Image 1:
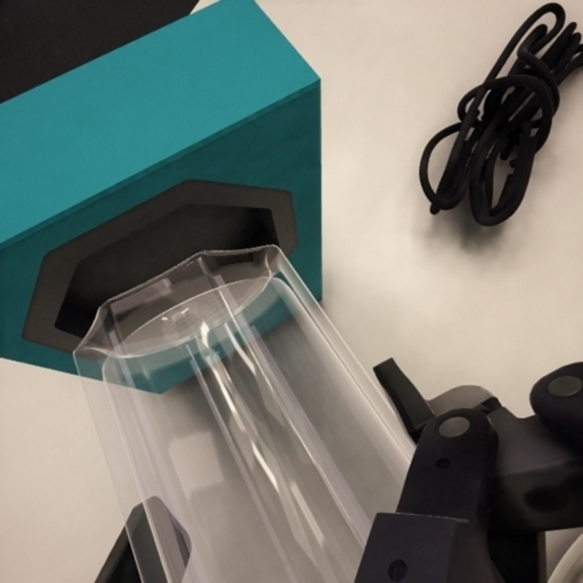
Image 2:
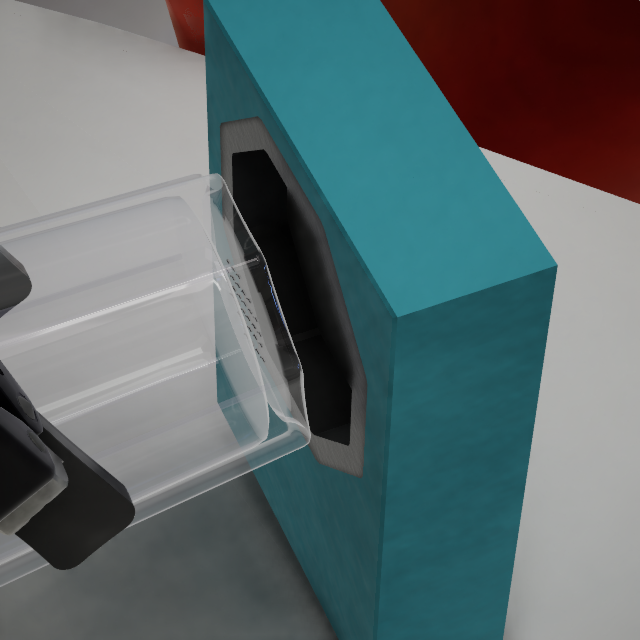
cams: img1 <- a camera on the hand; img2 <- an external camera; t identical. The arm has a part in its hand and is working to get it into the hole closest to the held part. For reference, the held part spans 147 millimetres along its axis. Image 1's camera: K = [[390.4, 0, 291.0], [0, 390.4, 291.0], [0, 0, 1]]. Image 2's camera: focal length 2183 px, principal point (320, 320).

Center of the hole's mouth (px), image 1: (182, 283)
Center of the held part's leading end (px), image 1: (189, 306)
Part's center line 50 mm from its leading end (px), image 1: (263, 453)
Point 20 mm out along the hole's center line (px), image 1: (209, 335)
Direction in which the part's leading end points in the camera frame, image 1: [-0.49, -0.84, 0.25]
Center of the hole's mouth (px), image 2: (289, 297)
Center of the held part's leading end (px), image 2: (255, 305)
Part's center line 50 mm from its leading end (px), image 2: (51, 379)
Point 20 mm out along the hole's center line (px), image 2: (209, 322)
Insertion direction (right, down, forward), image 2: [0.92, -0.30, 0.27]
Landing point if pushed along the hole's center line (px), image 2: (287, 295)
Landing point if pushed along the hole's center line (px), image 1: (179, 286)
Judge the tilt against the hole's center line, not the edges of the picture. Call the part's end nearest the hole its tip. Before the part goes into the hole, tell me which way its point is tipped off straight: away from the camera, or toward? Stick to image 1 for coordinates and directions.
Toward
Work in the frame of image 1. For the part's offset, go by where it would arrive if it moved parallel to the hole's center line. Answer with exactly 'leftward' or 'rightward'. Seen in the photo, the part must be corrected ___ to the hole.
rightward
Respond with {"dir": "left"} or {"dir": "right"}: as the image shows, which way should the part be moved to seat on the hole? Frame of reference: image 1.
{"dir": "right"}
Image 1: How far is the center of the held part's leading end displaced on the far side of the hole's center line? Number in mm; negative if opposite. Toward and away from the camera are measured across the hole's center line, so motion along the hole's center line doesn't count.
1.1
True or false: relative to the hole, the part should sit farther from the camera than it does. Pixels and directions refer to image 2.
False
